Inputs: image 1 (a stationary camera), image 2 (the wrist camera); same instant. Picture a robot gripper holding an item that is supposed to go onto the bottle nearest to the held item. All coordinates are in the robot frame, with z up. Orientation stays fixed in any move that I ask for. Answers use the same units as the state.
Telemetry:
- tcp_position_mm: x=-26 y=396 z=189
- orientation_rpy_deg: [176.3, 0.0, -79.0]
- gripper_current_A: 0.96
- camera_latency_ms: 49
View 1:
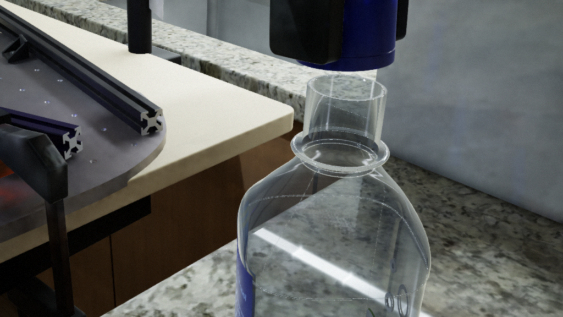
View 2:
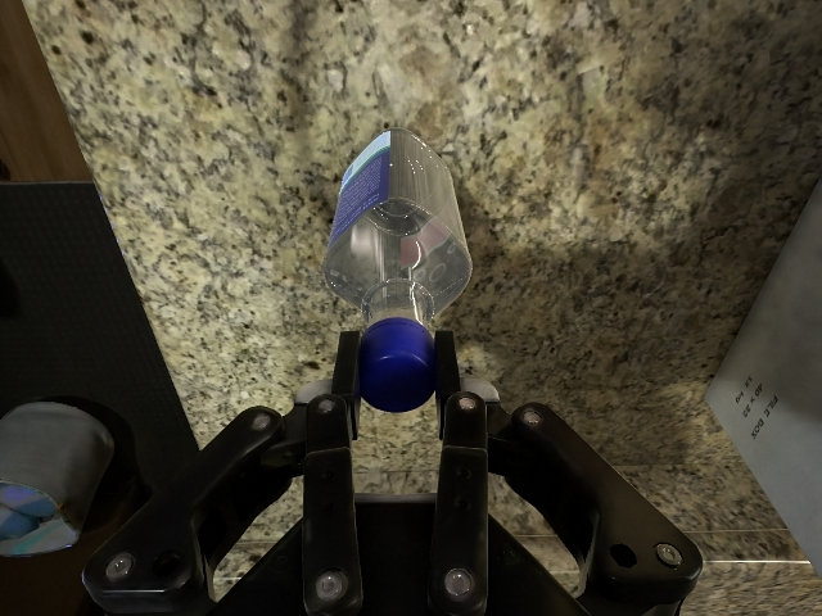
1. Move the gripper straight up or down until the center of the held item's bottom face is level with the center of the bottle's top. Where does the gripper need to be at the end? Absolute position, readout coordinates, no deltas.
x=-26 y=396 z=180
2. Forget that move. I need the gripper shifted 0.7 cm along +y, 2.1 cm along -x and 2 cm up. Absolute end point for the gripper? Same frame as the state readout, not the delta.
x=-47 y=403 z=209
